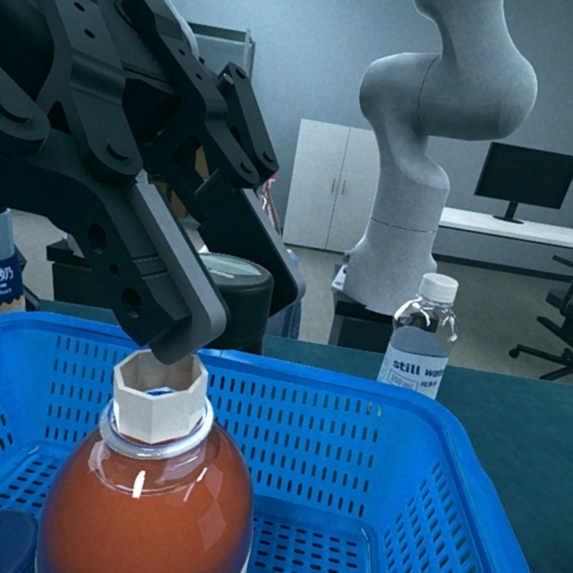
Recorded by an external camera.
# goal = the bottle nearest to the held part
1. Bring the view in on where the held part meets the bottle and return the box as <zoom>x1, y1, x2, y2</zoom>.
<zoom>50, 190, 330, 470</zoom>
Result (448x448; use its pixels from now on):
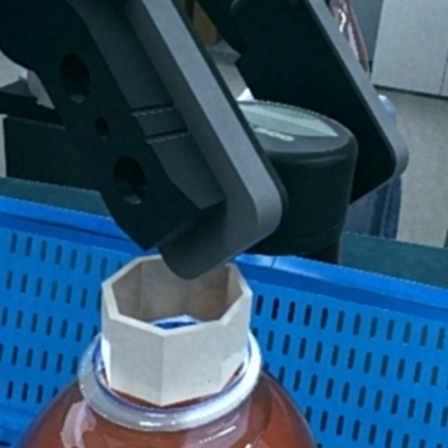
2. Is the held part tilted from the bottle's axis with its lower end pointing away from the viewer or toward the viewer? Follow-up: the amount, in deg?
Toward, 2°
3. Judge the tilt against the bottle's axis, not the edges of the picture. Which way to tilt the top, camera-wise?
Toward the camera.
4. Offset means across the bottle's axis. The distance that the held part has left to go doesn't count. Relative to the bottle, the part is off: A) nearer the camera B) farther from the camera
B
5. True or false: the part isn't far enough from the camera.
False
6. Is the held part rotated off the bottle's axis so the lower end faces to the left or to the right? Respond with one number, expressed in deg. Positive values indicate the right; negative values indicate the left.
-3
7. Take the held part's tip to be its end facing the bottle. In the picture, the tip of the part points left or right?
left
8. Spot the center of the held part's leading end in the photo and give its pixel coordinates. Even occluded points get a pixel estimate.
(259, 214)
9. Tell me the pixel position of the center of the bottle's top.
(179, 288)
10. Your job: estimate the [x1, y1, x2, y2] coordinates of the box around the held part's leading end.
[169, 179, 342, 258]
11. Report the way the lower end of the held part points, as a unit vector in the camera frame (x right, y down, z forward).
[-0.20, 0.93, 0.31]
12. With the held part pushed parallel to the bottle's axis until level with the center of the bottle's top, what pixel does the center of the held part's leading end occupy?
(252, 275)
